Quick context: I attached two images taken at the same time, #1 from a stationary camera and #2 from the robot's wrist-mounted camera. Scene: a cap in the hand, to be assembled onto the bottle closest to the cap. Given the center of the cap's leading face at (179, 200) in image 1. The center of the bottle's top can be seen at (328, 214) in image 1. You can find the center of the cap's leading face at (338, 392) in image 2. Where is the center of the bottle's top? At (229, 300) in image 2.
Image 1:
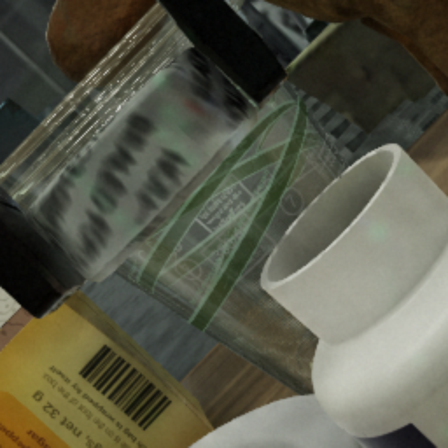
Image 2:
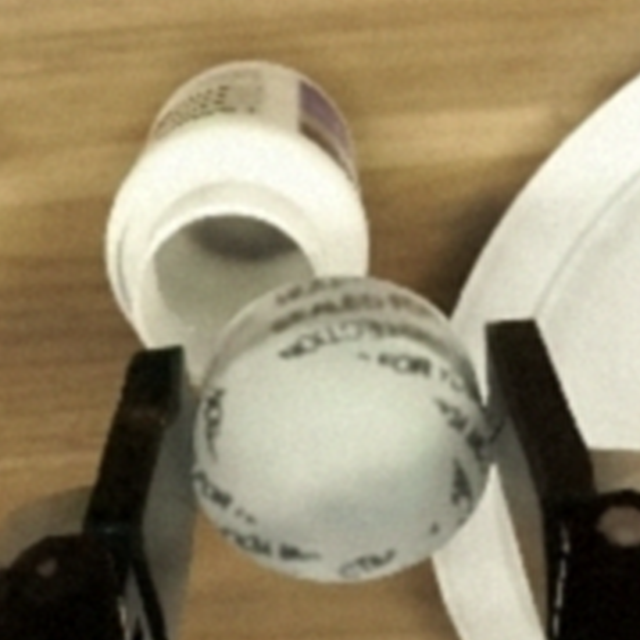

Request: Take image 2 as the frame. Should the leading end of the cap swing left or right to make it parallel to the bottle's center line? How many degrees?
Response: 0°
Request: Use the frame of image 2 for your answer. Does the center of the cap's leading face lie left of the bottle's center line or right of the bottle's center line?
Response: Right
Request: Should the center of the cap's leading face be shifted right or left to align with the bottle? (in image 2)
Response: Left
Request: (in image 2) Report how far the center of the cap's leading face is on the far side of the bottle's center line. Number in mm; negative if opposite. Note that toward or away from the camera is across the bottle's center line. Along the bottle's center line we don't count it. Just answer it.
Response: 6.2
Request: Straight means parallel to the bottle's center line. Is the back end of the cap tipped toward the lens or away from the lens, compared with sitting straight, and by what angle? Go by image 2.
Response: Away from the lens, 5°
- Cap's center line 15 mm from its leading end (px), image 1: (113, 136)
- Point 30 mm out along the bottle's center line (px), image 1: (192, 82)
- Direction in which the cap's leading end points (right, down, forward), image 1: [0.71, 0.70, 0.03]
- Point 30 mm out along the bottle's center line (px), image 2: (216, 390)
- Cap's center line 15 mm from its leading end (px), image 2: (342, 456)
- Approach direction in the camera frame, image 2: [0.00, -0.24, 0.97]
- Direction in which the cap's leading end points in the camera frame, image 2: [0.00, -0.33, 0.94]
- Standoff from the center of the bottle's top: 17.5 mm
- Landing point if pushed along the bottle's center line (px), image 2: (334, 340)
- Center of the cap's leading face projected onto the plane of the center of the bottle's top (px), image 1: (255, 272)
